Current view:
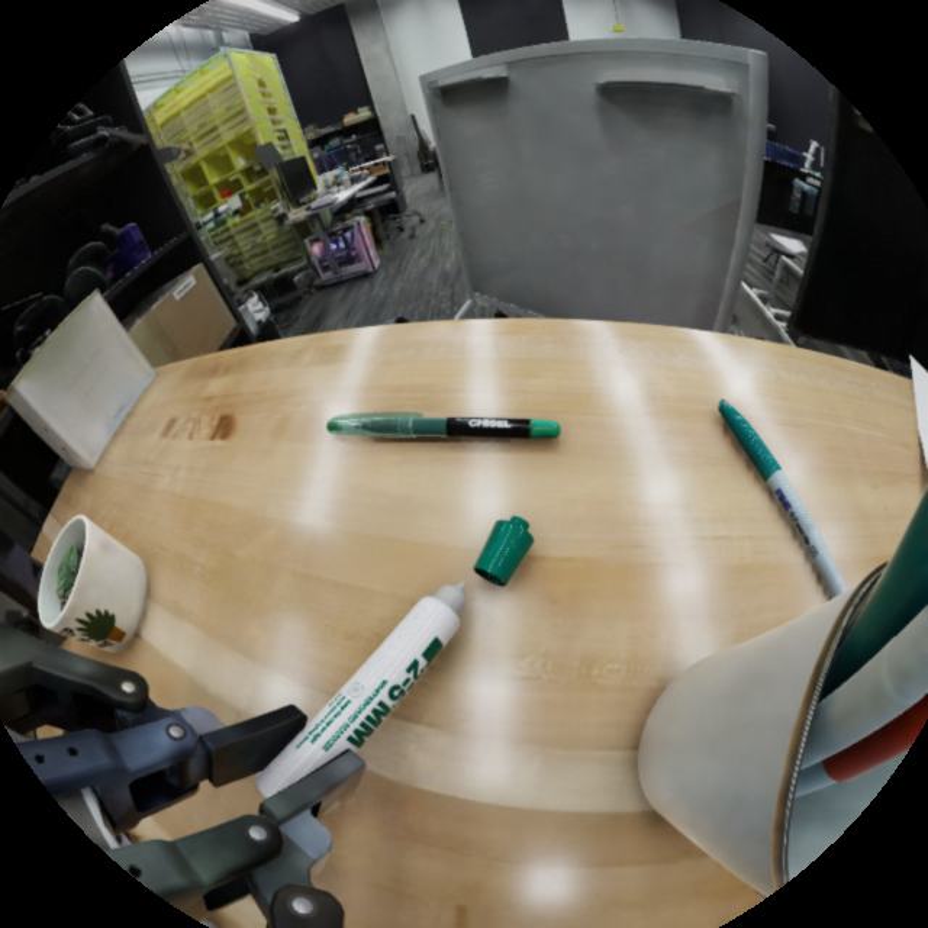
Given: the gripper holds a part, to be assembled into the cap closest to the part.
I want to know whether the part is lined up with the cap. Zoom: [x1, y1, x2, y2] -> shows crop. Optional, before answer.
[380, 500, 580, 700]
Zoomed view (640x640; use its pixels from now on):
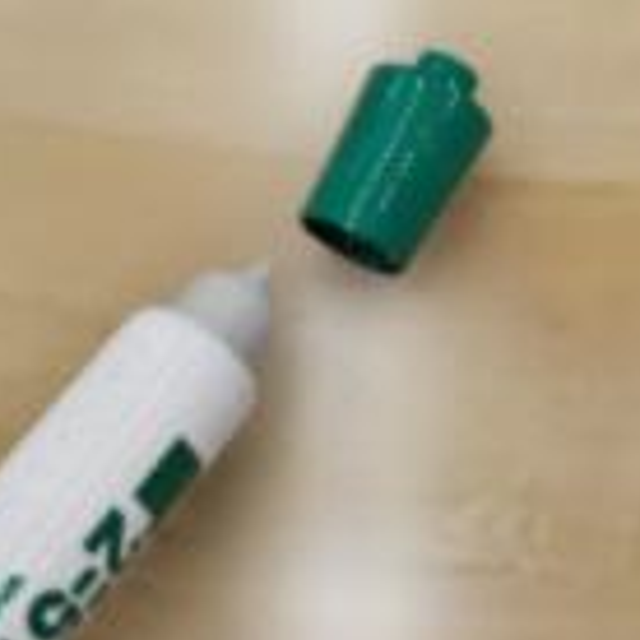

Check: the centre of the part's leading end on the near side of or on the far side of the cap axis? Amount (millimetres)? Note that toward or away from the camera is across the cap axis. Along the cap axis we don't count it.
Can't tell exactly from this view: probably between 5.0 mm to the near side and 7.0 mm to the far side. I'd look again from closer, or from another side.

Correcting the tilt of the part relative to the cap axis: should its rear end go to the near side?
no

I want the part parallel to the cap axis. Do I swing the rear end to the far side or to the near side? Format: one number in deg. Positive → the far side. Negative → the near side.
17

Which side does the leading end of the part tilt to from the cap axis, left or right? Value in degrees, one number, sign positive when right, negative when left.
5
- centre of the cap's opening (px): (350, 246)
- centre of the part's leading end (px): (268, 264)
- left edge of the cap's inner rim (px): (301, 219)
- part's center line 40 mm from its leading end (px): (67, 513)
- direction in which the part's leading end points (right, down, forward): [0.54, -0.52, 0.66]
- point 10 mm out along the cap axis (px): (309, 315)
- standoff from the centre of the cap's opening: 6.7 mm
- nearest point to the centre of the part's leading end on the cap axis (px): (323, 292)
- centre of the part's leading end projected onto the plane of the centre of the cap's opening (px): (295, 219)
